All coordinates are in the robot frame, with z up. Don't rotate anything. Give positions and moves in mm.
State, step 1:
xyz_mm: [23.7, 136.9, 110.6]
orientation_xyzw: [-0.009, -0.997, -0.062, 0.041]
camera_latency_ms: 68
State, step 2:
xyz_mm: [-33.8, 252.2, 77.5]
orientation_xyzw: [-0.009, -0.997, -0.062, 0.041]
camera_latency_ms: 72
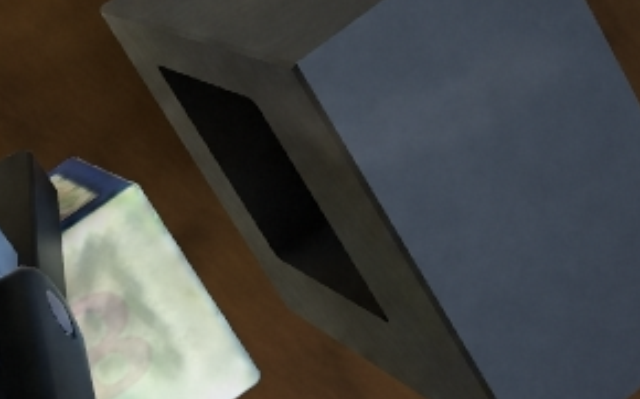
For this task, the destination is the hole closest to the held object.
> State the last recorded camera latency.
72 ms
